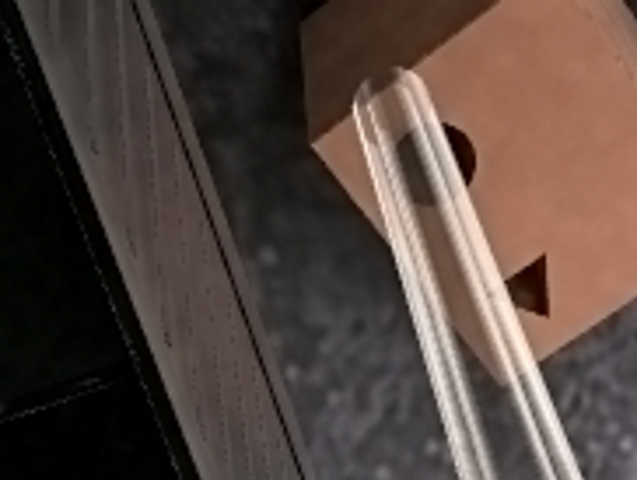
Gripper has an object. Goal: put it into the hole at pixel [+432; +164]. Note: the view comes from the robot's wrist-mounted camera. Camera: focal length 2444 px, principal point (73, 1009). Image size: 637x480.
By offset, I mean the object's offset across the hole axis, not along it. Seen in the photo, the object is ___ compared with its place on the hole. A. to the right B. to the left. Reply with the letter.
B

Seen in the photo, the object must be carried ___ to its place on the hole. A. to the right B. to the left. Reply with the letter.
A

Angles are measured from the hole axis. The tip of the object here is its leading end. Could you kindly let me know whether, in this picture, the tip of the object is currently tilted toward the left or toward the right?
The tip is tilted toward the left.

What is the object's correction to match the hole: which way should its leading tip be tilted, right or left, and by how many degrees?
Right, 3 degrees

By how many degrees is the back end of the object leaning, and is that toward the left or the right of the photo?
3°, toward the right.

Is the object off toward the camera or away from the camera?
toward the camera

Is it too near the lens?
Yes

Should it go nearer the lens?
No

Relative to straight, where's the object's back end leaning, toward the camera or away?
It's leaning toward the camera.

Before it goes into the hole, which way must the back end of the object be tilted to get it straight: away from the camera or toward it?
The back end must be tilted 7° away from the camera.
